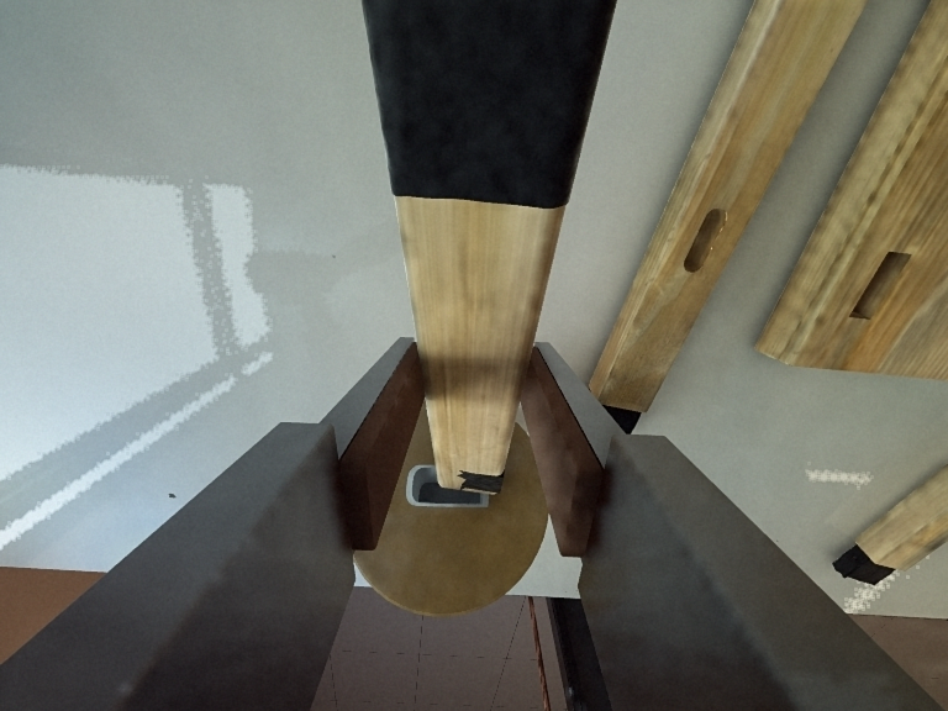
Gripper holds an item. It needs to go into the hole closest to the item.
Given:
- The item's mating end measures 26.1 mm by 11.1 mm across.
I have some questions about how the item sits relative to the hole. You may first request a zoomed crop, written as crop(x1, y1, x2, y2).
crop(350, 320, 570, 540)
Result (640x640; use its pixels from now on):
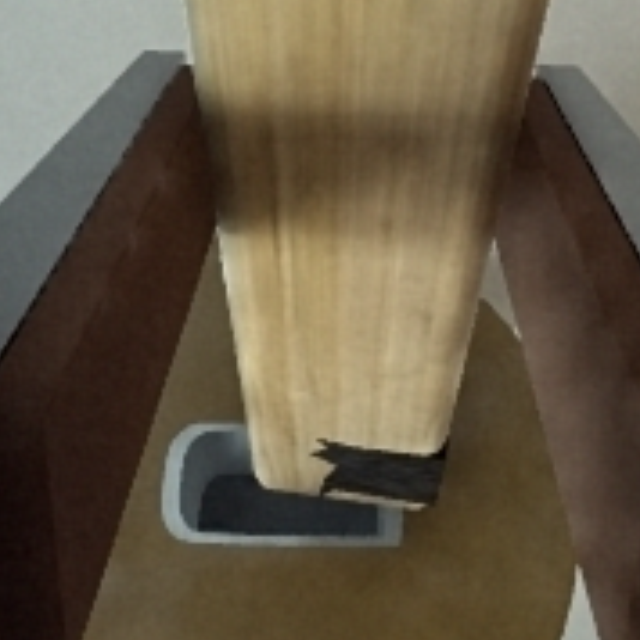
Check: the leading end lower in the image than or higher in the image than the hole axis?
higher
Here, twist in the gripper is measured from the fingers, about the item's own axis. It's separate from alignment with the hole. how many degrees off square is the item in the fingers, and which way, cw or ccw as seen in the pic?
6° cw
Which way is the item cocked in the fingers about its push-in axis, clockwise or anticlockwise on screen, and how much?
clockwise, 6°
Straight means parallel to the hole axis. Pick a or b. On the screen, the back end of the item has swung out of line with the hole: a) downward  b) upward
b
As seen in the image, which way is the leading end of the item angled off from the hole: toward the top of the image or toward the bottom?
bottom
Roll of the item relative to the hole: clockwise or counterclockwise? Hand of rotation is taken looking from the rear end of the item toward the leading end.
clockwise
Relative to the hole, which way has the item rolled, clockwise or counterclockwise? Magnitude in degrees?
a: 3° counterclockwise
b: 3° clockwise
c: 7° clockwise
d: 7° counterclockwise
c
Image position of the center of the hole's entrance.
[283, 480]
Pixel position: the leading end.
[345, 466]
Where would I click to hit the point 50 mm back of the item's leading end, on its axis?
[352, 279]
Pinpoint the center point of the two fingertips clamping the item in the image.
[357, 146]
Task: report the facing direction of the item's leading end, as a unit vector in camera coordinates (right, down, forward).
[-0.03, 0.68, 0.73]
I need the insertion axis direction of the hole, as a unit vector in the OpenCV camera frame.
[-0.03, 0.59, 0.80]
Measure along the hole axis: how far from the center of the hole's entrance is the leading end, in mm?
Can't tell exactly from nearly end-on: probably 0 to 9 mm. A side view would help.
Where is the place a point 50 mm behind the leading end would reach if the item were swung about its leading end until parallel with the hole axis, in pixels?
[353, 328]
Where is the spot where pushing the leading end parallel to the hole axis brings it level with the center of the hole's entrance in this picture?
[345, 471]
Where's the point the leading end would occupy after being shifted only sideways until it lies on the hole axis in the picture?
[282, 476]
